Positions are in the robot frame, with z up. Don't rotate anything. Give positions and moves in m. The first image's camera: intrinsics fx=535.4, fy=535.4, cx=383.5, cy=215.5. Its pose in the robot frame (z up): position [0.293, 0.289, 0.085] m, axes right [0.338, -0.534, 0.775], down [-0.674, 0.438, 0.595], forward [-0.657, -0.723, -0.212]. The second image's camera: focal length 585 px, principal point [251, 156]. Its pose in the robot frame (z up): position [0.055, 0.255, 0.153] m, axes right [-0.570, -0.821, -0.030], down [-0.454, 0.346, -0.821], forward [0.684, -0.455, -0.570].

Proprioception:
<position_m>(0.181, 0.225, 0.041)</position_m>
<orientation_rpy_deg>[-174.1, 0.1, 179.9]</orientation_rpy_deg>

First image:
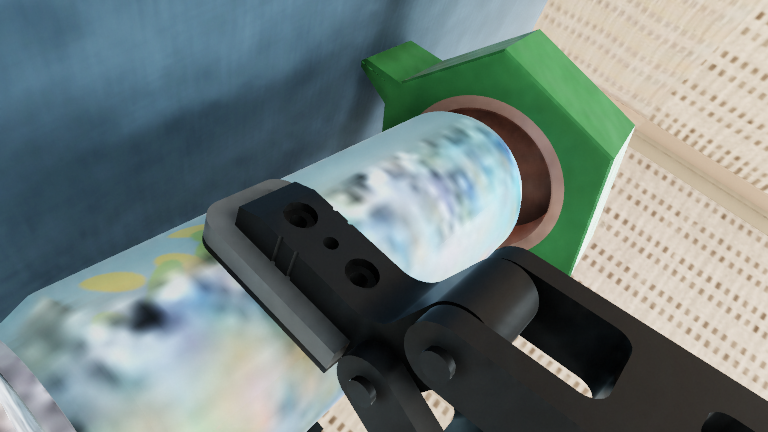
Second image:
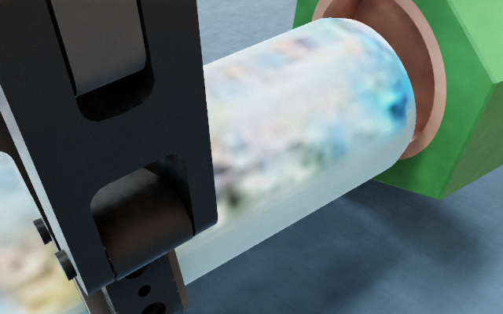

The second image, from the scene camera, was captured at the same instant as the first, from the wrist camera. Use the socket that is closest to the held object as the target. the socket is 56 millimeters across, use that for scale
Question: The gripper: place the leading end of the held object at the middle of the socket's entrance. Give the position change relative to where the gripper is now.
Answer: (0.001, -0.005, 0.005)
